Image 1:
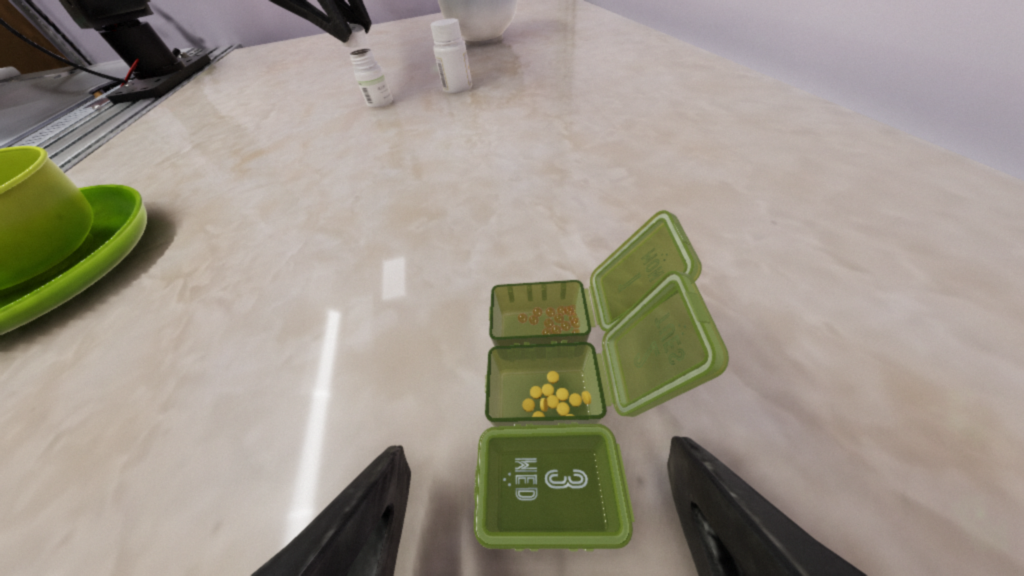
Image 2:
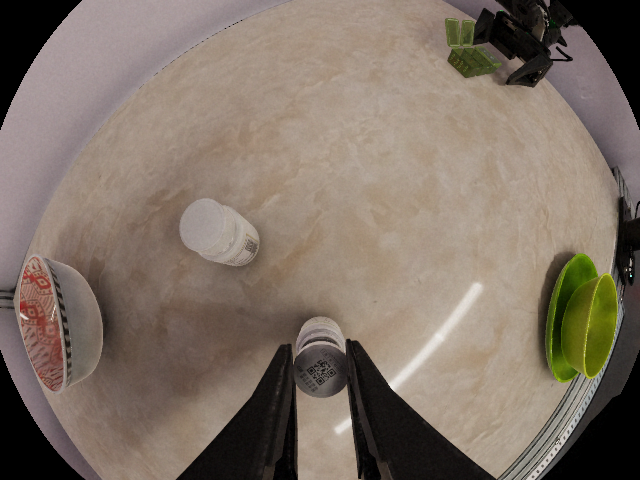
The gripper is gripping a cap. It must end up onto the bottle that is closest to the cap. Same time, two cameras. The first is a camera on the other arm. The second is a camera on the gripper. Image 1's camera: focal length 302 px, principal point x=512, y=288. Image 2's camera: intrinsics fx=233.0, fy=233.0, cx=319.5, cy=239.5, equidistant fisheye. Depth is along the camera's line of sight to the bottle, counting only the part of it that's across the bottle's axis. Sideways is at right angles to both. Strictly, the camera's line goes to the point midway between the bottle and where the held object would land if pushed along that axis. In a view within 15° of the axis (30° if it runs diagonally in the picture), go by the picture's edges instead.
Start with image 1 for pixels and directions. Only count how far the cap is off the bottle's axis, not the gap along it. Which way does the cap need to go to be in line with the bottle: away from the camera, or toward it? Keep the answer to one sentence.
It needs to go toward the camera.
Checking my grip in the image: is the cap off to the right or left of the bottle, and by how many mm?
Left, 2 mm
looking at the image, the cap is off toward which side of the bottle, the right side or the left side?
the left side
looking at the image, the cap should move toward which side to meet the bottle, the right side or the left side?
the right side
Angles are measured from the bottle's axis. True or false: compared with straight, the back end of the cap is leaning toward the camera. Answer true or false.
true
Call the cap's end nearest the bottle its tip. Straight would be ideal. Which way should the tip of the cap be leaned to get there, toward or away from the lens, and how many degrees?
Toward the lens, 8°
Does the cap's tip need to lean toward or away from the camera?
It needs to lean toward the camera.
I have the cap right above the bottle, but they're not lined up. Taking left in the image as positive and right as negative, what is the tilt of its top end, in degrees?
-6°
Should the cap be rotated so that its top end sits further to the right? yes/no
no
